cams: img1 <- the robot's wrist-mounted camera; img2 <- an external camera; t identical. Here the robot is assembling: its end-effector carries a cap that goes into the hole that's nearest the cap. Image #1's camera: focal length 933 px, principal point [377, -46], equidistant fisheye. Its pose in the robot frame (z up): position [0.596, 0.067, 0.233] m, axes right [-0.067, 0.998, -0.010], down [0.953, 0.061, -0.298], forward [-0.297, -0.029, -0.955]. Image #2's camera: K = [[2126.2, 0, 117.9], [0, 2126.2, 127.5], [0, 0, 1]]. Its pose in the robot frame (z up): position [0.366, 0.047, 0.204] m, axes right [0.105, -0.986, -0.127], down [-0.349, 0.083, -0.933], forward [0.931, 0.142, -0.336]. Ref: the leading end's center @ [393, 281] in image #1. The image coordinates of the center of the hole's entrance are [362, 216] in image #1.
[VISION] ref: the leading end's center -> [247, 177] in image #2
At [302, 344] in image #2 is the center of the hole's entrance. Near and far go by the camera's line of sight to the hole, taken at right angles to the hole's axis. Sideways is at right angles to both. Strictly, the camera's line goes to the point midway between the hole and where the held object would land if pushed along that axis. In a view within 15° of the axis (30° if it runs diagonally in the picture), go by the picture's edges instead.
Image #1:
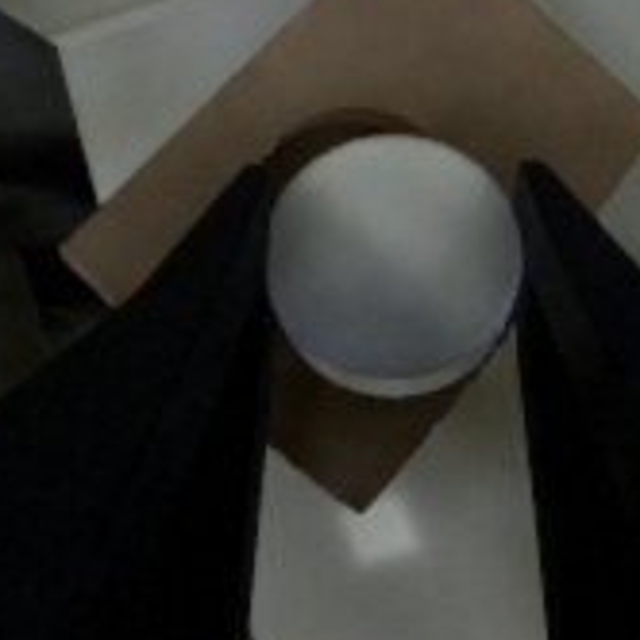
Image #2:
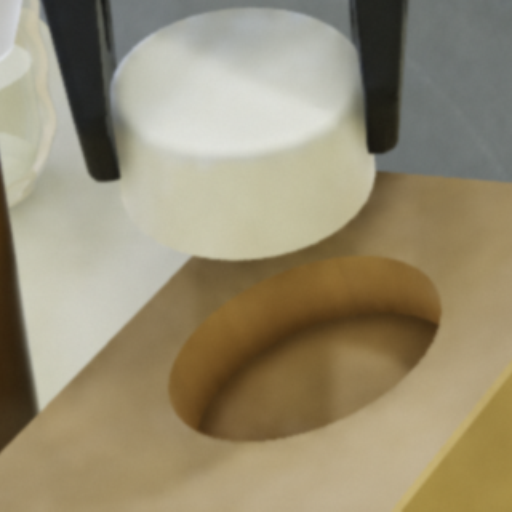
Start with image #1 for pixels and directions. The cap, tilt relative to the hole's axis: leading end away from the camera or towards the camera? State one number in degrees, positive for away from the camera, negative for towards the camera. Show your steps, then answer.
Leading end at [393, 281]
10 mm back along its center line: [392, 261]
If it were straight, that would be at [415, 274]
The difference has a component of 12.9 px towards the camera
At about 8.06 px/mm, that's 12.9 / 8.06 = 1.6 mm
Its tail end leans asin(1.6 / 10) = 9° that way, so its leading end points away from the camera
Answer: +9
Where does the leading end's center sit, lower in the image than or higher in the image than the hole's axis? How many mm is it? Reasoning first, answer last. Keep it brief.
Leading end at [393, 281], hole at [362, 216]
Gap along the axis ≈ 17.5 mm
Pushed straight in, it lands at [361, 292]
Its miss has a component of 67.7 px down in the image
Scale that way ≈ 6.68 px/mm
Offset = 67.7 / 6.68 = 10.1 mm
Answer: lower, 10.1 mm
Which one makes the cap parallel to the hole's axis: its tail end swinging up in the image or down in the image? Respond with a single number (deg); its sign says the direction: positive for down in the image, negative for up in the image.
+15
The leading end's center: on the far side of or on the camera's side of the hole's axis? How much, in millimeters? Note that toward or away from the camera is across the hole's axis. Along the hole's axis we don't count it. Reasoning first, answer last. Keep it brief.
Image #1: leading end at [393, 281], hole at [362, 216]
Image #2: leading end at [247, 177], hole at [302, 344]
Let g be the gap along the axis, d the offset away from image #1's camera, and s the offset downward in image #1
s ≈ 10.1 mm
In image #1 it looks -1.5 mm out along the axis: 0.28 g + 0.95 d - 0.12 s = -1.5
In image #2 it looks 20.9 mm out along the axis: 0.84 g - 0.17 d + 0.52 s = 20.9
Solving: g = 17.5 mm, d = -5.5 mm
Answer: camera's side, 5.5 mm
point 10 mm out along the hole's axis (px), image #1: [379, 205]
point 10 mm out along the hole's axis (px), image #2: [273, 278]
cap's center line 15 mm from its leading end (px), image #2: [236, 76]
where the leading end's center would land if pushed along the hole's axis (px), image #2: [297, 291]
